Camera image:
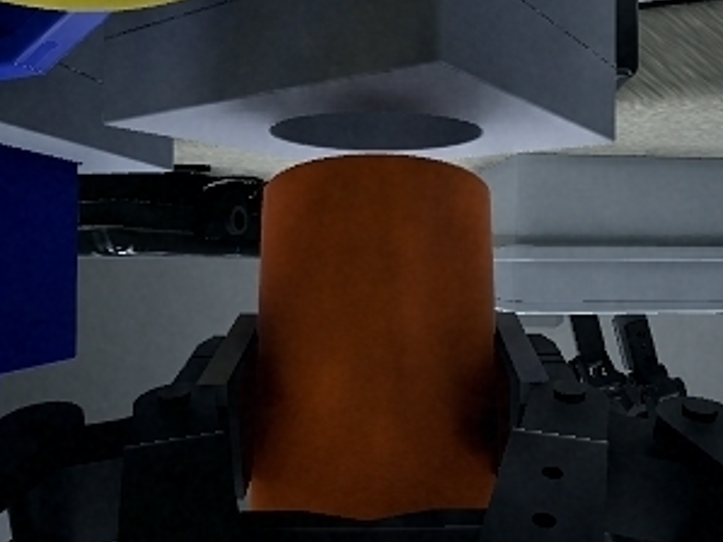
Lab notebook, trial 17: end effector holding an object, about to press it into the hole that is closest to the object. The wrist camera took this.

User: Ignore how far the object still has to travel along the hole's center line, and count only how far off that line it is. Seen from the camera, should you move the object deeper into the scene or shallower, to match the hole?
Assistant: Deeper

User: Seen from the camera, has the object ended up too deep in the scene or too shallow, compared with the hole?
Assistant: Too shallow

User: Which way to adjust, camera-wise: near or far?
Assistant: Far.

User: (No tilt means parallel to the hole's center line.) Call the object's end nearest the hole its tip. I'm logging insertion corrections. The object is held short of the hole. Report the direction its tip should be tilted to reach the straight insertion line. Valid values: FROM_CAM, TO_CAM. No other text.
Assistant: TO_CAM
